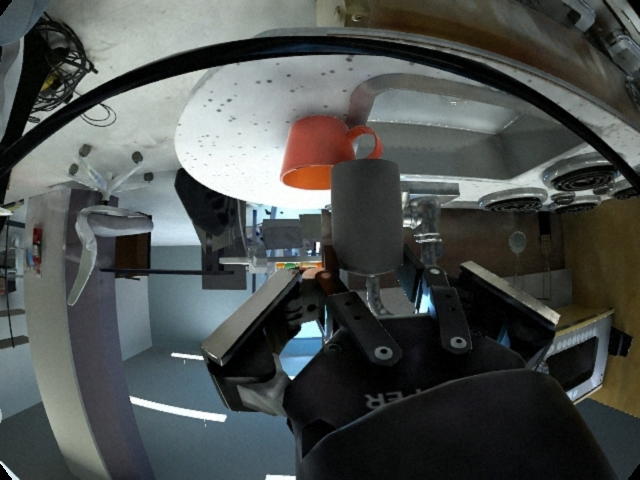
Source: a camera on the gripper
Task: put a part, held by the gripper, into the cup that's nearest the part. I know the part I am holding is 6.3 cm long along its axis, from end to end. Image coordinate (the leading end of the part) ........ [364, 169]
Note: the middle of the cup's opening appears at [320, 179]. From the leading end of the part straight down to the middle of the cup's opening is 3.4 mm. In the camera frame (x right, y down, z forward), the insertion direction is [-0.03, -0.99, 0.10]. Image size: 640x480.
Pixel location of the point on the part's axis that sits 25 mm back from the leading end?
[366, 208]
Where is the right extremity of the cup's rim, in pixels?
[357, 178]
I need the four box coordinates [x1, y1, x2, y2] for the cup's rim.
[282, 166, 357, 189]
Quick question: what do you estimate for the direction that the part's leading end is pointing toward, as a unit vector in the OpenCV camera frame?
[-0.03, -1.00, 0.03]
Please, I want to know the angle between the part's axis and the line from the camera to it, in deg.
74
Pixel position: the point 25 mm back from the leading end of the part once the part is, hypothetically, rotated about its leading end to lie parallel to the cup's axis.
[367, 208]
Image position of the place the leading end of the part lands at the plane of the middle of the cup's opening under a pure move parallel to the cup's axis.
[364, 164]
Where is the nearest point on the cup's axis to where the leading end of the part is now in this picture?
[320, 184]
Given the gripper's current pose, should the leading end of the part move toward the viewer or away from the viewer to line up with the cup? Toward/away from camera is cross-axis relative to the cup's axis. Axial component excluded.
away
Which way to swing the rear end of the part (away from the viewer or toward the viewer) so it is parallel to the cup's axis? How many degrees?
4 degrees toward
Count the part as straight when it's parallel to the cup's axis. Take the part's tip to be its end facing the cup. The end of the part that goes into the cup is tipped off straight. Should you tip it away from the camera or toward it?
away
